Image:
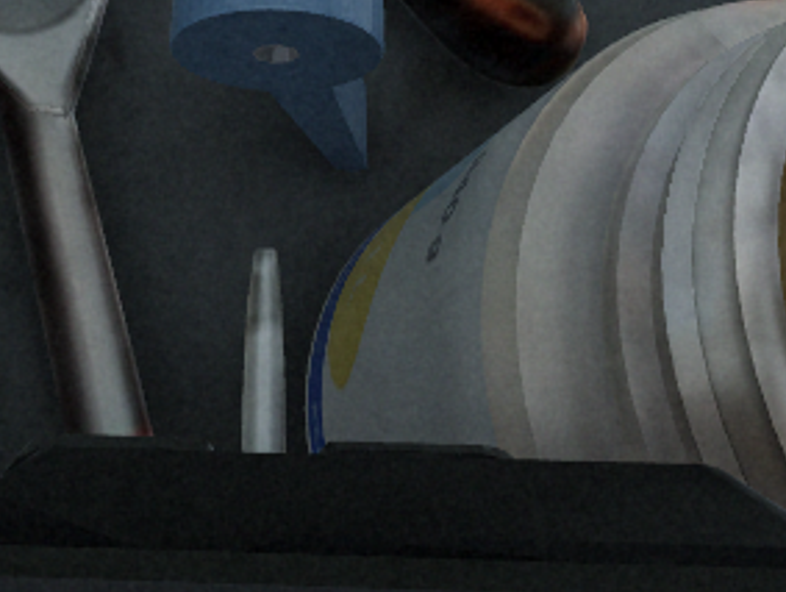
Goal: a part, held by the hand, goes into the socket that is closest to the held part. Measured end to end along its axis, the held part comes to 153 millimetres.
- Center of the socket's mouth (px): (276, 54)
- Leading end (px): (265, 247)
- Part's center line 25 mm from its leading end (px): (263, 406)
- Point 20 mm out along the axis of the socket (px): (272, 160)
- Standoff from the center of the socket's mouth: 34.6 mm
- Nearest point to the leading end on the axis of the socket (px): (270, 245)
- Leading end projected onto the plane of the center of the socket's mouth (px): (271, 58)
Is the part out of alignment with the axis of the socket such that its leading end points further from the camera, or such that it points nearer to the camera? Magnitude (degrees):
Nearer, 9 deg
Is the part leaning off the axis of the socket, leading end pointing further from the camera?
No
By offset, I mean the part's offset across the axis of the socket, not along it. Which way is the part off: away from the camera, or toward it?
away
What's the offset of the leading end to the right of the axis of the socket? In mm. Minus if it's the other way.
-0.8
